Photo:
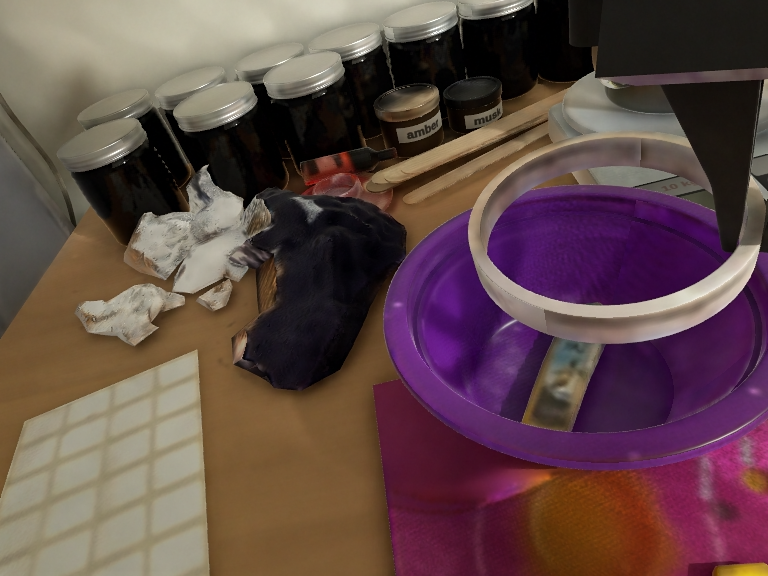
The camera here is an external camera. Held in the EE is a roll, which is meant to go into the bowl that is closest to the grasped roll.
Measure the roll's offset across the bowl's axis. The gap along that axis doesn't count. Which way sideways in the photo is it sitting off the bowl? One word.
right

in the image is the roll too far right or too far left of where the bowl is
too far right

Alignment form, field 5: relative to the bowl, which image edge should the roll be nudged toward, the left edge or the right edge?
Left edge

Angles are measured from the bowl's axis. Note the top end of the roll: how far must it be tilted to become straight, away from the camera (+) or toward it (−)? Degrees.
7.0°

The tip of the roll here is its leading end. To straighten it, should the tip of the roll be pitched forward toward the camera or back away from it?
The tip should be pitched forward toward the camera.

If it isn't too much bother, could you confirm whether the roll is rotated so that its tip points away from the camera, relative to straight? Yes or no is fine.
Yes

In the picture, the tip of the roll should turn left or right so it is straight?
left
